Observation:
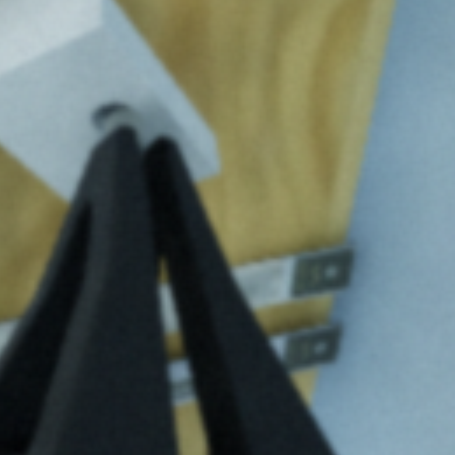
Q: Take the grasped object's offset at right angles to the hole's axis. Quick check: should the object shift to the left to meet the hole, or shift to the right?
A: It should shift to the left.
